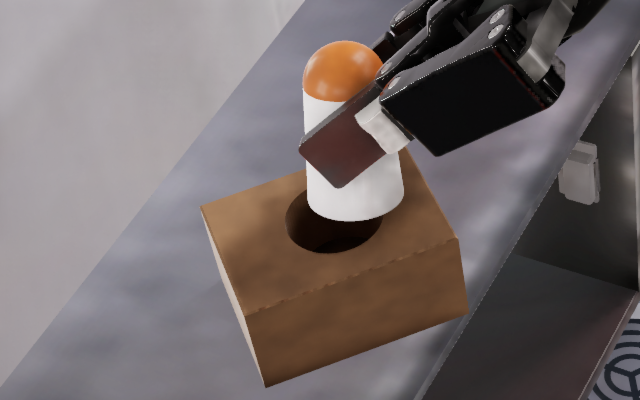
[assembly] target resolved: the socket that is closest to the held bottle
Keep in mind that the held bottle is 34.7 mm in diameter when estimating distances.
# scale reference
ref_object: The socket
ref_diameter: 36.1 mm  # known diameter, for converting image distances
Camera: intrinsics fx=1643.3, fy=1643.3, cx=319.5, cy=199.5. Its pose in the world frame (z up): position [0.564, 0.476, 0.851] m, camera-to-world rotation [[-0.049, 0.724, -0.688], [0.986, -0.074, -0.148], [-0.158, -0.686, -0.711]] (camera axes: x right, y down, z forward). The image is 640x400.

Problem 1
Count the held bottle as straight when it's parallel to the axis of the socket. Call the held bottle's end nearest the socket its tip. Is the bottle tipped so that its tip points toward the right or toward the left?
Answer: Its tip points toward the left.
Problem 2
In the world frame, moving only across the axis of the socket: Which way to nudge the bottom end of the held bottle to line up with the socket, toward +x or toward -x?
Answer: +x
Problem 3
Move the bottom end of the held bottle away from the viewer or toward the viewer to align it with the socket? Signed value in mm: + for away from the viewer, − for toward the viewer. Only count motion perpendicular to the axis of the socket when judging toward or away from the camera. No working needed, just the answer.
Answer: -2.3
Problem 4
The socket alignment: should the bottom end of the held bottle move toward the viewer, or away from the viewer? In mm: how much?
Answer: toward, 2.3 mm
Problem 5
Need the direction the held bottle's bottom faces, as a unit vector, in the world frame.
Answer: [0.27, -0.05, -0.96]
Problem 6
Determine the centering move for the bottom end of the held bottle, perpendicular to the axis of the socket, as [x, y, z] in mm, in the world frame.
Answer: [4.0, -8.5, 0.0]
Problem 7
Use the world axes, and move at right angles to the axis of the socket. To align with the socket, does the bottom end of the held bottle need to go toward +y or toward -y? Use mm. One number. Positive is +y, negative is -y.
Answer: -8.5
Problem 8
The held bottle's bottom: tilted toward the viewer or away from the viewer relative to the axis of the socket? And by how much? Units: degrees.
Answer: toward, 15°
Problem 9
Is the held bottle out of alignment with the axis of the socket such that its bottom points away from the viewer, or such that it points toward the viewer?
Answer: toward
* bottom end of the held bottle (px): (355, 196)
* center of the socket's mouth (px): (334, 215)
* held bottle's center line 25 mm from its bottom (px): (350, 135)
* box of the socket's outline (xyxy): [285, 179, 383, 253]
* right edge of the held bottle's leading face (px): (403, 190)
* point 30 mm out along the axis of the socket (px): (321, 157)
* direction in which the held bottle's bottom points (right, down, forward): [0.09, 0.86, 0.51]
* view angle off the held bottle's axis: 59°
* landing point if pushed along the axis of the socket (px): (357, 206)
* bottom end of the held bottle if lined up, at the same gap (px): (332, 206)
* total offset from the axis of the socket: 9.4 mm
